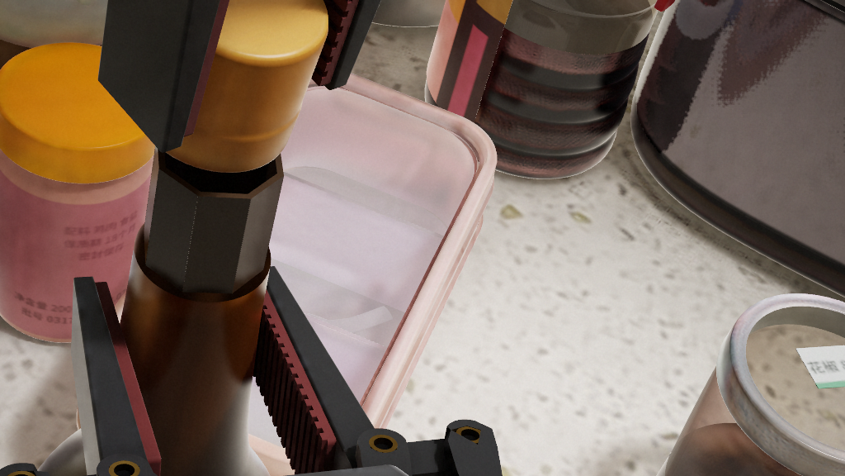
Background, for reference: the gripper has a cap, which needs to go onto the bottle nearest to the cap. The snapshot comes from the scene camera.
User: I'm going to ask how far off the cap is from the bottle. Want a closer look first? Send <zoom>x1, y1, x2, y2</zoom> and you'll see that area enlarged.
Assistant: <zoom>70, 0, 360, 290</zoom>
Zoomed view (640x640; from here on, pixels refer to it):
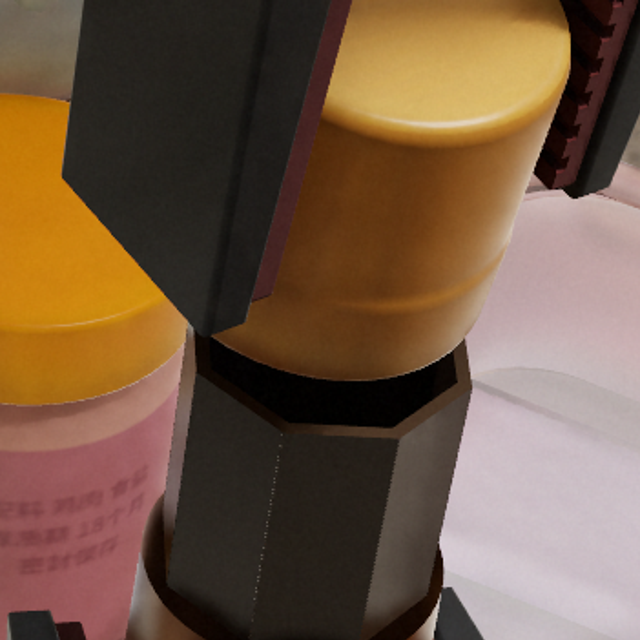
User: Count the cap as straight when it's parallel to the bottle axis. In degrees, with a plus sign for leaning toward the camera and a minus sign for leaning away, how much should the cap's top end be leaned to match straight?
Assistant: -4°
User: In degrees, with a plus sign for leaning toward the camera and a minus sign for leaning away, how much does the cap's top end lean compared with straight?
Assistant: +4°
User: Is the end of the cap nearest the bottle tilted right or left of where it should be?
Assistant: left
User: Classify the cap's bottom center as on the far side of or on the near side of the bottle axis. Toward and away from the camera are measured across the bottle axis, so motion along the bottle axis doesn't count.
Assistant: Far side
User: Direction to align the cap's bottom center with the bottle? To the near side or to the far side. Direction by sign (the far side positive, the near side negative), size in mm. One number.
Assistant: -3.1
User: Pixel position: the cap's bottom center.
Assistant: [316, 255]
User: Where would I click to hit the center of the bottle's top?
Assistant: [331, 339]
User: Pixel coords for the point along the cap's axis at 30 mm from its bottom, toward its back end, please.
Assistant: [386, 19]
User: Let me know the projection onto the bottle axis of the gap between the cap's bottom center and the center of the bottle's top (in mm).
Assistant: 7.4 mm
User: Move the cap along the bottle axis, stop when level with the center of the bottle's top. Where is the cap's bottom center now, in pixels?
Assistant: [307, 314]
